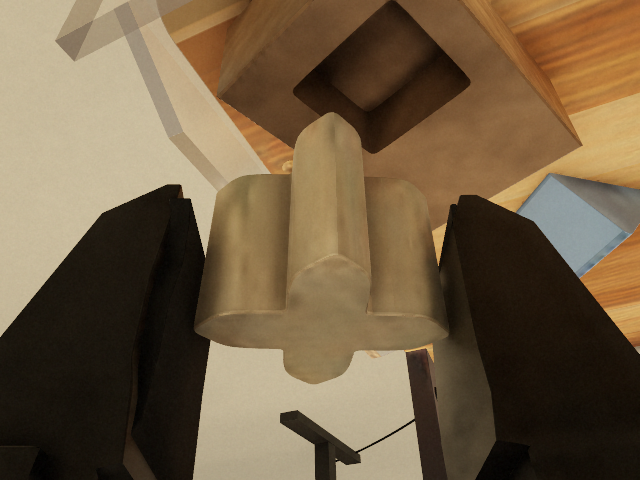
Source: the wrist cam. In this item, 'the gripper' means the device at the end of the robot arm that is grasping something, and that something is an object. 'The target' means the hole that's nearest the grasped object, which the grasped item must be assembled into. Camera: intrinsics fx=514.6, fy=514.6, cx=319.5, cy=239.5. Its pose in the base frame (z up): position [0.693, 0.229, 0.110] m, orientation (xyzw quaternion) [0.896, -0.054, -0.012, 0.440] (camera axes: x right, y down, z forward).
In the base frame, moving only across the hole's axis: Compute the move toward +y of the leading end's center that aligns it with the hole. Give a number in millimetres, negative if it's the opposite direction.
-1.5
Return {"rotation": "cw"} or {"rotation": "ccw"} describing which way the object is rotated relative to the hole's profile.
{"rotation": "cw"}
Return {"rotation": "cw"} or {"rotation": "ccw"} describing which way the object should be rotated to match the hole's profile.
{"rotation": "ccw"}
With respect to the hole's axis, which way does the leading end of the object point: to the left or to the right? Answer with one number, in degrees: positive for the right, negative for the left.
+1.3
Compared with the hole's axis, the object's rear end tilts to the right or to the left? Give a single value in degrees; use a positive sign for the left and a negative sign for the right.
+1.3
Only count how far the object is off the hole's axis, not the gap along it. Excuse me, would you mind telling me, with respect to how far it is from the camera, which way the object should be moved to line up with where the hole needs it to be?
Farther from the camera
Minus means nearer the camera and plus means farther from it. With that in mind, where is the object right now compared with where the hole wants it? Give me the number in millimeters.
-1.8 mm
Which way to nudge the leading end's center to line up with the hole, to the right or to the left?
right
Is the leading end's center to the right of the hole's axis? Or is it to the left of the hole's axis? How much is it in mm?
12.3 mm left
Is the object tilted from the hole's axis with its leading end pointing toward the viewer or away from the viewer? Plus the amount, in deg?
1.1° away
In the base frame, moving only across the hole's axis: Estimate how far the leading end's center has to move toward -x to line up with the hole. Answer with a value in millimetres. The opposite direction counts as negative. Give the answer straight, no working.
-12.3
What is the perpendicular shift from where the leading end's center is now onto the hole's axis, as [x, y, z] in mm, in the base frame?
[12.3, -1.5, 0.0]
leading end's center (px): [321, 196]
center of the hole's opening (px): [381, 87]
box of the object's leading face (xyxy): [212, 106, 430, 261]
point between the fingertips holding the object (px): [321, 246]
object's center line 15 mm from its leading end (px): [322, 273]
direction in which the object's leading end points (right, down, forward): [0.00, -0.78, 0.63]
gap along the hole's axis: 28.6 mm
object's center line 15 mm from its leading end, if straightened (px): [324, 274]
